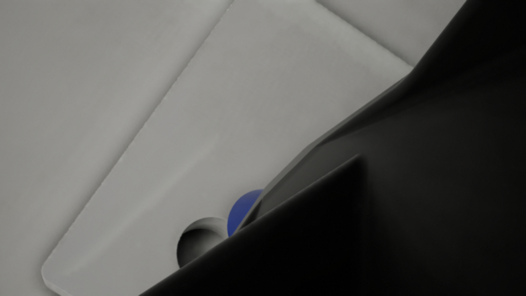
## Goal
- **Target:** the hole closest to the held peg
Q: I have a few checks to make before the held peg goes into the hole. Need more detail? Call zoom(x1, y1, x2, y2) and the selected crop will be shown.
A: zoom(140, 86, 350, 296)
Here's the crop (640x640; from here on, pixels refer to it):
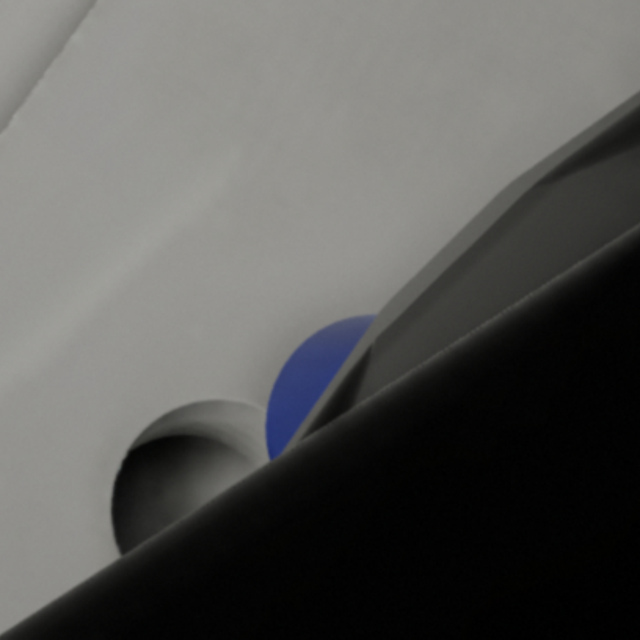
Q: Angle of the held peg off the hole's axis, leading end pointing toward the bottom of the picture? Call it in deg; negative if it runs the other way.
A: -14
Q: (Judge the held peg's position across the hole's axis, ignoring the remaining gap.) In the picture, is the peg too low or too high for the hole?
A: It's too high in the picture.
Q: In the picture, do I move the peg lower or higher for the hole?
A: Move it lower in the picture.
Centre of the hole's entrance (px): [223, 509]
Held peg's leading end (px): [372, 426]
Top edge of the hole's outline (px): [226, 400]
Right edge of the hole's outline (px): [330, 514]
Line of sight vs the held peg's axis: 17 deg
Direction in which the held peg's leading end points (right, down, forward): [-0.29, 0.10, 0.95]
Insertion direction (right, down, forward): [-0.31, 0.33, 0.89]
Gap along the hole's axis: 15.7 mm
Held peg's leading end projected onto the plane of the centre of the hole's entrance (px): [311, 467]
